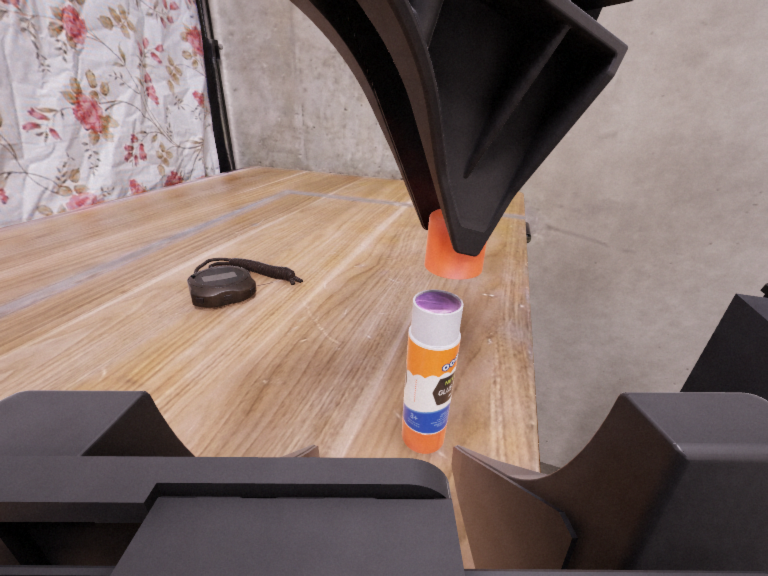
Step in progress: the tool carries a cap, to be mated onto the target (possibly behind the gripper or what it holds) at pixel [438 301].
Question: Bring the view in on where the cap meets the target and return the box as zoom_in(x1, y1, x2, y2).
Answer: zoom_in(380, 230, 510, 360)
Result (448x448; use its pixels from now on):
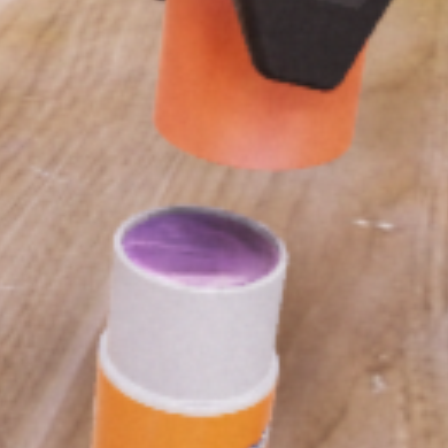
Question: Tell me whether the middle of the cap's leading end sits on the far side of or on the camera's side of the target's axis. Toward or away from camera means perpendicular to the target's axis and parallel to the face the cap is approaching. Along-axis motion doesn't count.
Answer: far side
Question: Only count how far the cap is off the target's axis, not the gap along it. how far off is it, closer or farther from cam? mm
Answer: farther, 3.6 mm
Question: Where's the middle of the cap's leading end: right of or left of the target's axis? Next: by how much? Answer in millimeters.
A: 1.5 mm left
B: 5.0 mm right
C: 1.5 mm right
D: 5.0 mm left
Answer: B
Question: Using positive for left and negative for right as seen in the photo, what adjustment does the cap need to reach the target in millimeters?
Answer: +5.0 mm
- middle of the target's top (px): (200, 244)
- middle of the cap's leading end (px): (251, 125)
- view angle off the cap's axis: 65.2°
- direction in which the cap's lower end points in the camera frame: [-0.03, 0.87, 0.49]
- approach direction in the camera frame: [-0.03, 0.88, 0.47]
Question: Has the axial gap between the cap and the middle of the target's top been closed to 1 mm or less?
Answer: no
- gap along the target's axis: 17.8 mm
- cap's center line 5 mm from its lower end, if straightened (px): (256, 91)
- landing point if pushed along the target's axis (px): (237, 237)
